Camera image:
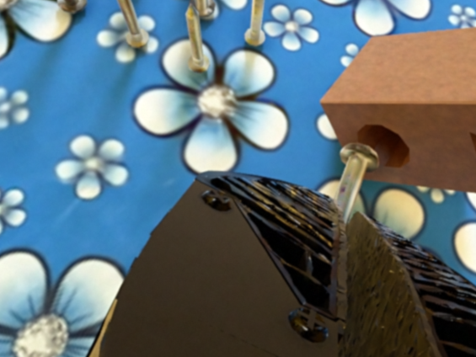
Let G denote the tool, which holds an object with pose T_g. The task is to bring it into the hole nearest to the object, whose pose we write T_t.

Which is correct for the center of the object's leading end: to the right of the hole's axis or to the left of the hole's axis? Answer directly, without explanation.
Left
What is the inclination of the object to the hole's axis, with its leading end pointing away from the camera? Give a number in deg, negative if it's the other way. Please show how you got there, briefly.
Leading end at (362, 151)
10 mm back along its center line: (351, 179)
If it were straight, that would be at (346, 175)
The difference has a component of 0.5 px further from the camera
At about 1.94 px/mm, that's 0.5 / 1.94 = 0.3 mm
Its back end leans asin(0.3 / 10) = 2° that way, so its leading end points nearer to the camera
Final answer: -2
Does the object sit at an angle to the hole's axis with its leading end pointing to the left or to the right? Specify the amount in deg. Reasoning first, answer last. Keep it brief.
Leading end at (362, 151)
10 mm back along its center line: (351, 179)
If it were straight, that would be at (346, 175)
The difference has a component of 6.8 px to the right
At about 3.64 px/mm, that's 6.8 / 3.64 = 1.9 mm
Its back end leans asin(1.9 / 10) = 11° that way, so its leading end points to the left
Final answer: Left, 11°
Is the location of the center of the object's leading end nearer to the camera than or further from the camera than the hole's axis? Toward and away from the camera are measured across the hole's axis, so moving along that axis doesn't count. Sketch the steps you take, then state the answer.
Leading end at (362, 151), hole at (383, 146)
Gap along the axis ≈ 0.9 mm
Pushed straight in, it lands at (363, 149)
Its miss has a component of 12.6 px further from the camera
Scale that way ≈ 2.09 px/mm
Offset = 12.6 / 2.09 = 6.0 mm
Final answer: Further
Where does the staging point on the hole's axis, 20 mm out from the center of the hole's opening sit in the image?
(350, 200)
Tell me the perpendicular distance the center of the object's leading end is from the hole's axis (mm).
7.4 mm
